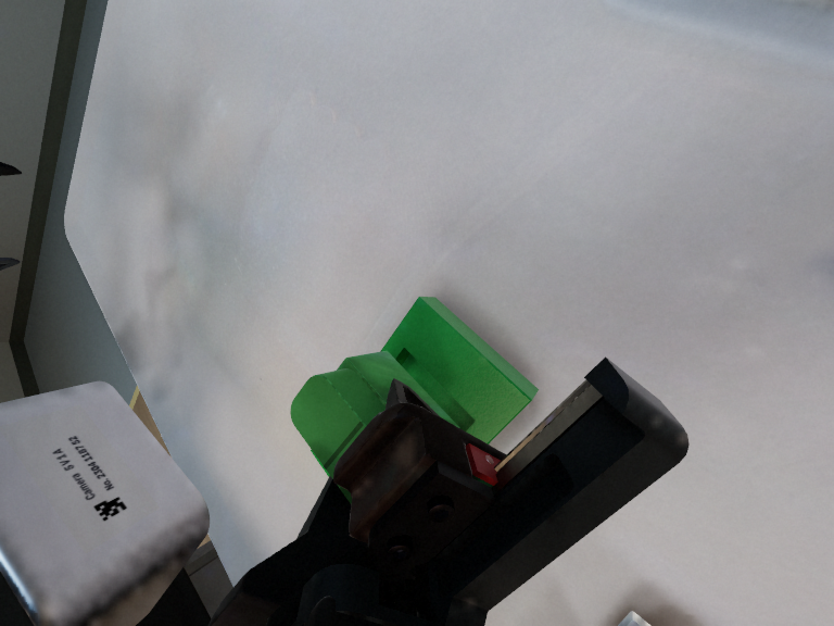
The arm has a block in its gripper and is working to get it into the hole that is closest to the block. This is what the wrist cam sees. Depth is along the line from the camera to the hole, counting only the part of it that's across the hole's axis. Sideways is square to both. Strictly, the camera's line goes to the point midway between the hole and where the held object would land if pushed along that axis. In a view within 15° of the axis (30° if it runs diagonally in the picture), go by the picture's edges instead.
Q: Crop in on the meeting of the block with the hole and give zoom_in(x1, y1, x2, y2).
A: zoom_in(300, 300, 540, 540)
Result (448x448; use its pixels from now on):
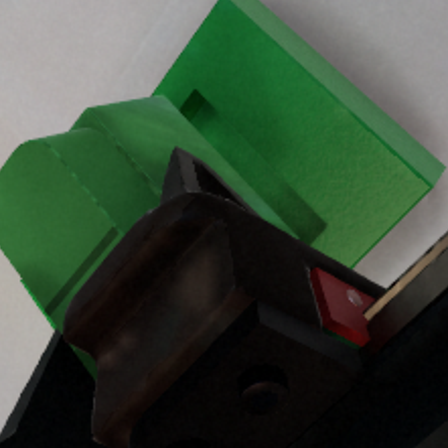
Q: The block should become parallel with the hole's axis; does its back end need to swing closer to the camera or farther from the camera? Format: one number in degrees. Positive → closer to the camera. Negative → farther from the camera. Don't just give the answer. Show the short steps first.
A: If it were straight, the block would be seen about 36° from end-on
It's seen about 30° from end-on
Its back end leans 36 - 30 = 6° closer to the camera, so its leading end points farther from the camera
So: -6
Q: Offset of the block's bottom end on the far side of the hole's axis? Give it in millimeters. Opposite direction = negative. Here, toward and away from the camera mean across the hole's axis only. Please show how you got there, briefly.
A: Leading end at (200, 202), hole at (230, 185)
Gap along the axis ≈ 25.7 mm
Pushed straight in, it lands at (239, 180)
Its miss has a component of 10.1 px closer to the camera
Scale that way ≈ 2.52 px/mm
Offset = 10.1 / 2.52 = 4.0 mm
So: -4.0
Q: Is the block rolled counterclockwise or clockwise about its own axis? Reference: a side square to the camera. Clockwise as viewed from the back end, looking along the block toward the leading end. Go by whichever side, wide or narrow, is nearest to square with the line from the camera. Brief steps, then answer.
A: Across its leading end, its midline runs from (134, 128) to (274, 285)
Square to the camera, that would run from (152, 111) to (252, 301)
So it's rolled about 16° counterclockwise
So: Counterclockwise
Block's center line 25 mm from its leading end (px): (158, 227)
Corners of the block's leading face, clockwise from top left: (162, 93), (310, 249), (241, 319), (107, 162)
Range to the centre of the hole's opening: 20.5 cm
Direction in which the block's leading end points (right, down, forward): [0.41, 0.02, 0.91]
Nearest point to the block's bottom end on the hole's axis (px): (190, 207)
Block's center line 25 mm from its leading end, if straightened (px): (151, 230)
